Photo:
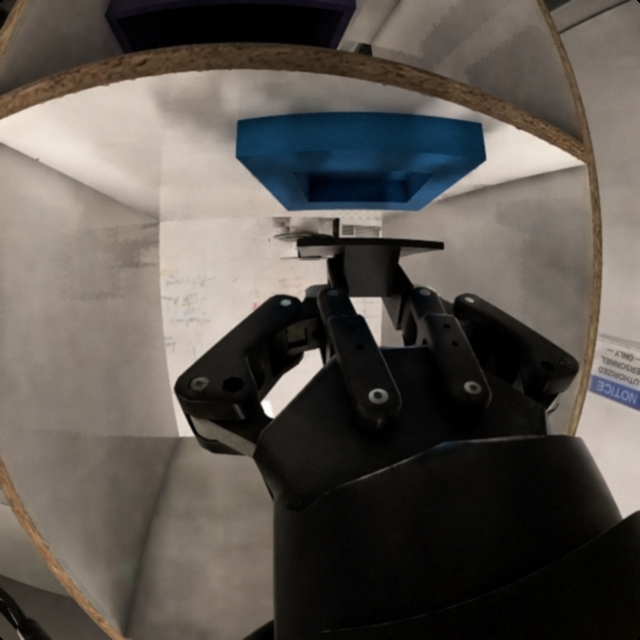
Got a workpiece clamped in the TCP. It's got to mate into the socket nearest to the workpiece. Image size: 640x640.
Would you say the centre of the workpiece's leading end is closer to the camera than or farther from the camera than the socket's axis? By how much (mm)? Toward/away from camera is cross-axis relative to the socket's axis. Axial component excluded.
Hard to tell from this view: probably between 13.0 mm closer and 3.0 mm closer. I'd look again from closer, or from another side.

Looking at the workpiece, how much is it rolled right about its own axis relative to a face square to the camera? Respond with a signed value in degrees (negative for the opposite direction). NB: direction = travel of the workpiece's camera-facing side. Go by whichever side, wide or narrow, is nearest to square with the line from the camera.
+10

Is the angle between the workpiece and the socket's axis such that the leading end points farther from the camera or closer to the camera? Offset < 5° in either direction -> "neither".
neither

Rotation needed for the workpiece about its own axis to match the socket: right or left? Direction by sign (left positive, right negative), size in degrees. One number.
+6

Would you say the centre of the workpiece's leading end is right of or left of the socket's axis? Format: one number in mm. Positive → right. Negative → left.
-0.5

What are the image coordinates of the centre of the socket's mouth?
(360, 188)

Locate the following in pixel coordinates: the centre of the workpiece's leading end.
(361, 244)

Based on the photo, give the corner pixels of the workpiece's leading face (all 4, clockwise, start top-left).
(296, 236), (444, 239), (401, 250), (300, 249)

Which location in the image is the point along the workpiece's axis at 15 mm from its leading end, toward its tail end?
(361, 272)

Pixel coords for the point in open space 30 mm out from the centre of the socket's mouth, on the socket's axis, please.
(361, 239)

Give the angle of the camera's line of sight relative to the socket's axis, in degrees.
75

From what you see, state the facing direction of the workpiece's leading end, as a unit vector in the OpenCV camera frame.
[-0.01, -0.99, -0.14]

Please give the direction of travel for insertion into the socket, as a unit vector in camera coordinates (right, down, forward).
[-0.01, -0.99, -0.16]

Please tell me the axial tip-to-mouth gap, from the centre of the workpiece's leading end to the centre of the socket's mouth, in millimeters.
33.2

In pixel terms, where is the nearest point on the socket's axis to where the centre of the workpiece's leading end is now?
(361, 245)

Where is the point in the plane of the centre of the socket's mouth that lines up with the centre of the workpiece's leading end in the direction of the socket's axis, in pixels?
(359, 184)
